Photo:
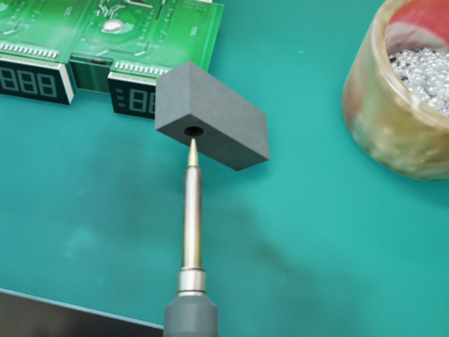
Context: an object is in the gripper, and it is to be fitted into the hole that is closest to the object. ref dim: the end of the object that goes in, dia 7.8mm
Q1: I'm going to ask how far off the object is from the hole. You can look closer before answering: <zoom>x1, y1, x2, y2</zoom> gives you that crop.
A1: <zoom>140, 90, 240, 190</zoom>
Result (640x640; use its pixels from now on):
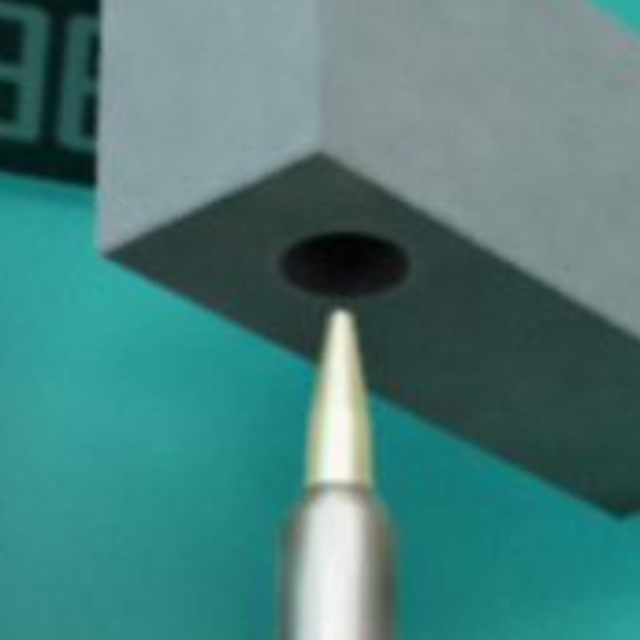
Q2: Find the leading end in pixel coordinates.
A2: [340, 311]
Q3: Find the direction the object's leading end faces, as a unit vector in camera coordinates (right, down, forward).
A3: [-0.02, -0.90, 0.43]
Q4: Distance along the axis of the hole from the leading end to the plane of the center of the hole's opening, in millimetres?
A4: 6.2 mm
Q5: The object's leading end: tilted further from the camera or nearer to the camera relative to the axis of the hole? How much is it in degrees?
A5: 0°
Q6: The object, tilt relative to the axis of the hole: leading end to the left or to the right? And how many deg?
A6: 1° right
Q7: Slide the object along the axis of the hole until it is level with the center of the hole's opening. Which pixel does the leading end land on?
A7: [339, 229]
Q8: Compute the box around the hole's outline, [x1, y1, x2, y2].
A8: [278, 232, 410, 297]
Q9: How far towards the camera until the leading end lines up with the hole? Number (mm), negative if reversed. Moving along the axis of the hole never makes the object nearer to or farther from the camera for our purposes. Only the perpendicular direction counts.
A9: -4.9
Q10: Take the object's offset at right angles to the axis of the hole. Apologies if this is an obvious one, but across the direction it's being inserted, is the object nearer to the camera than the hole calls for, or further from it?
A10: nearer
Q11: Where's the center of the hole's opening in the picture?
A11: [344, 265]
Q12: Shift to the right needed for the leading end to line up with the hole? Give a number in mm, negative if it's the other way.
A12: 0.3
